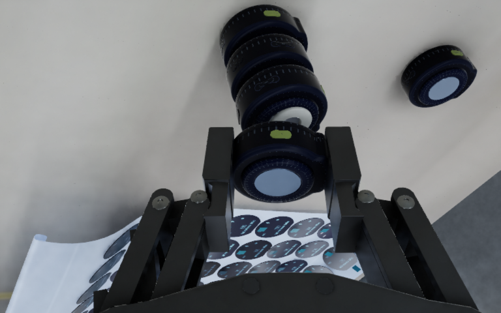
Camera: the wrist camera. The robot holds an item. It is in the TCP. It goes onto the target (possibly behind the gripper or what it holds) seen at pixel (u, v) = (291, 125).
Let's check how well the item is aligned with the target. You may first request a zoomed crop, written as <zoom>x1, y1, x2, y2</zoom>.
<zoom>210, 90, 360, 240</zoom>
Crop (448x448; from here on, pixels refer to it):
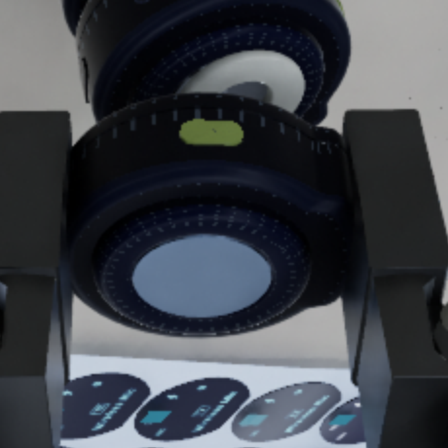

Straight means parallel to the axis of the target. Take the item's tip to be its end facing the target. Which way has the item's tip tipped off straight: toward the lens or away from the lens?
Away from the lens, by 7°.

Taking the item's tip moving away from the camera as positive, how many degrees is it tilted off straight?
7°

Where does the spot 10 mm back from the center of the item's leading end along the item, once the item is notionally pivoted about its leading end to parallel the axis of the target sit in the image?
(234, 261)

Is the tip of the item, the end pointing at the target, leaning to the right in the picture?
Yes

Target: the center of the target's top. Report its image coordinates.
(242, 104)

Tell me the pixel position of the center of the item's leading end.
(207, 184)

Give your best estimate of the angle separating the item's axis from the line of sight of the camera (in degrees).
51°

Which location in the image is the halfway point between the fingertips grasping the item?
(207, 191)

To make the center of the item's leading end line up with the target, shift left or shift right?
Right

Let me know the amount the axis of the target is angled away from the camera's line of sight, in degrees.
53°

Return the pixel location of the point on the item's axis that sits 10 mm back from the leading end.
(210, 261)

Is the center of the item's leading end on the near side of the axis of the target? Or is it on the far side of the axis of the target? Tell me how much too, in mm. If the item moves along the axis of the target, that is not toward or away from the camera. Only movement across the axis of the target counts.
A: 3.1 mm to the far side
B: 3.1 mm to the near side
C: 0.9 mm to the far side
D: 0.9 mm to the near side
C

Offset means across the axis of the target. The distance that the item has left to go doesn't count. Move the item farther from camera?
No

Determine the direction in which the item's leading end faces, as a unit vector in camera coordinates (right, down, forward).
[0.01, -0.78, 0.62]
